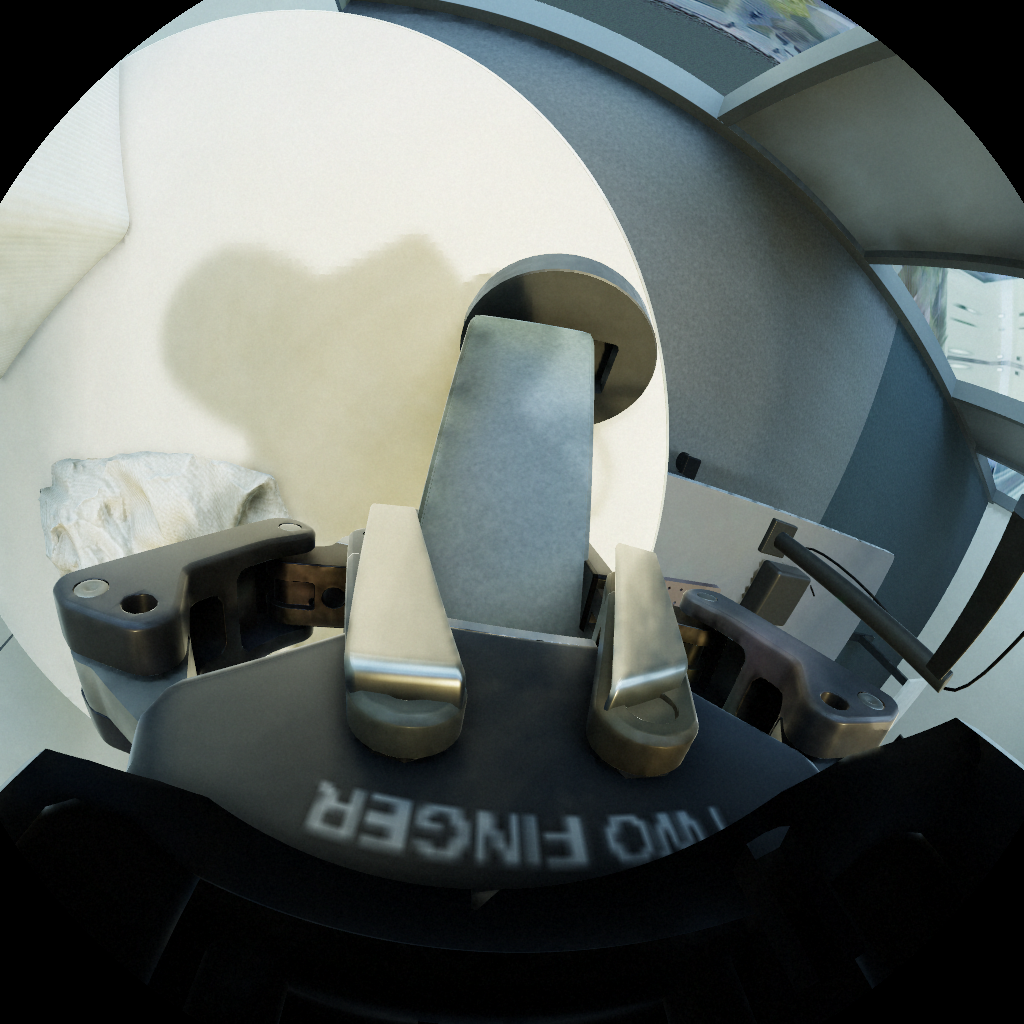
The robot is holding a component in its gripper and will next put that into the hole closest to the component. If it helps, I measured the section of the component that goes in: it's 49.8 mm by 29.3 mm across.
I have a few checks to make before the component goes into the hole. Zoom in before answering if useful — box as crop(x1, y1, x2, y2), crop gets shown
crop(200, 170, 760, 730)
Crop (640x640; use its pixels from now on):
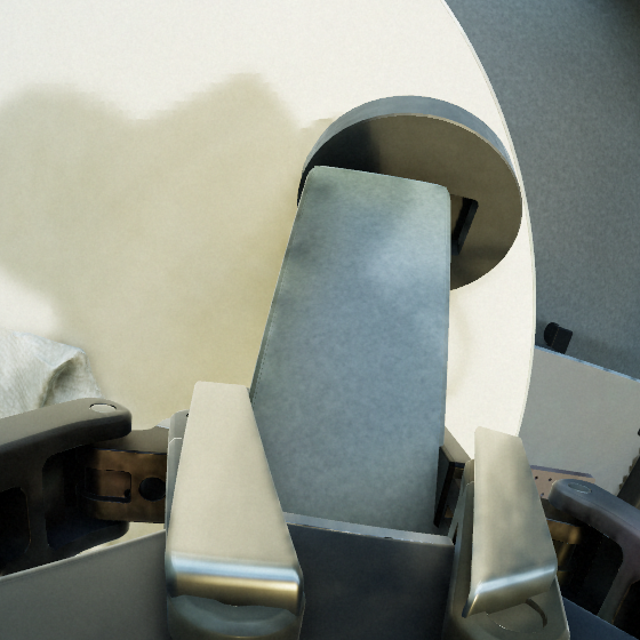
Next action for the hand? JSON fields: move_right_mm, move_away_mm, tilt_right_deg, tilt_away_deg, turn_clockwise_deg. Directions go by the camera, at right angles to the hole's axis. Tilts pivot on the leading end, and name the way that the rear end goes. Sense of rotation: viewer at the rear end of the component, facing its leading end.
{"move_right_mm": 13.1, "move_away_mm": 15.7, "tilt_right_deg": 1, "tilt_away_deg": -8, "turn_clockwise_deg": 1}
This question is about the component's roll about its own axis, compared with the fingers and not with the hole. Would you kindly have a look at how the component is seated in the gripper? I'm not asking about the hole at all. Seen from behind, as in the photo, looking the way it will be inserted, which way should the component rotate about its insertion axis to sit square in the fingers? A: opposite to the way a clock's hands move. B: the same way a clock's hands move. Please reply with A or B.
B
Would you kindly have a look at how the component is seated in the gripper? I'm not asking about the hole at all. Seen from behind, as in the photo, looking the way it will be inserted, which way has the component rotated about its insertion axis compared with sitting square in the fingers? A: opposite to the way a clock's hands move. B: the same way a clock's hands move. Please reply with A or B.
A
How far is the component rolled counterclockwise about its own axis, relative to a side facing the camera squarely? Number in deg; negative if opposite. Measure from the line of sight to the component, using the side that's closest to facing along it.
-2
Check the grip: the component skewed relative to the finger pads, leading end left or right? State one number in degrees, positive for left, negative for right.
0
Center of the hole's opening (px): (409, 217)
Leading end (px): (376, 201)
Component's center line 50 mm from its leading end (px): (361, 310)
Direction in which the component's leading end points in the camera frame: [0.12, -0.90, 0.42]
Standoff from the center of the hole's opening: 13.8 mm
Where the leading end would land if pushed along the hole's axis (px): (379, 182)
